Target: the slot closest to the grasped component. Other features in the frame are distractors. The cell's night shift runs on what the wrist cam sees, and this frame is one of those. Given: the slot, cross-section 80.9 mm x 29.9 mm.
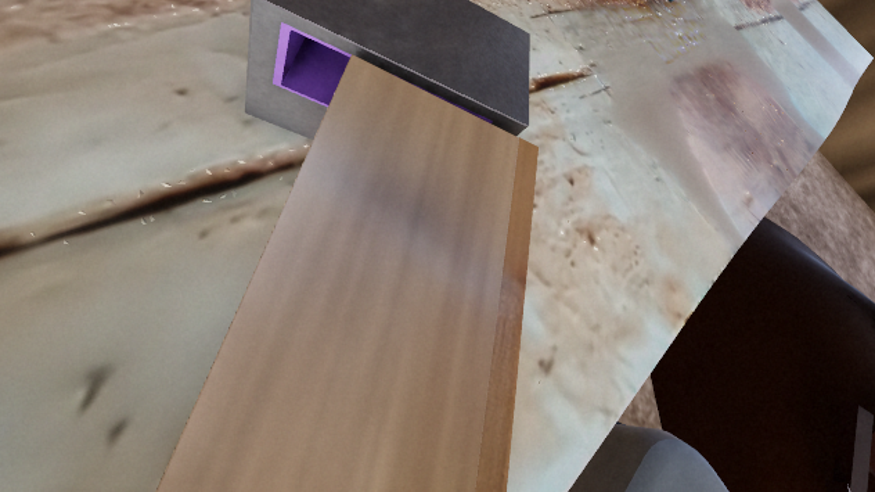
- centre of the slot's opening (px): [380, 102]
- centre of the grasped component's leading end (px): [434, 123]
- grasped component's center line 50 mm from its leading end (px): [404, 234]
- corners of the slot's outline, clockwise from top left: [290, 29], [484, 119], [448, 156], [280, 85]
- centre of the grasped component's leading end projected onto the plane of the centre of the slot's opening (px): [435, 114]
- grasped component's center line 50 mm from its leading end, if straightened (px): [413, 233]
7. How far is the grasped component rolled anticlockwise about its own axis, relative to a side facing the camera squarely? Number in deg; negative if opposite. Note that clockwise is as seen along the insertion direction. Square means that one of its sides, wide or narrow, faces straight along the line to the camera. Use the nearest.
-17
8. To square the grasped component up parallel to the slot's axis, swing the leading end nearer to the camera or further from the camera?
further
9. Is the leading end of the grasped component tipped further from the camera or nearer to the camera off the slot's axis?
nearer
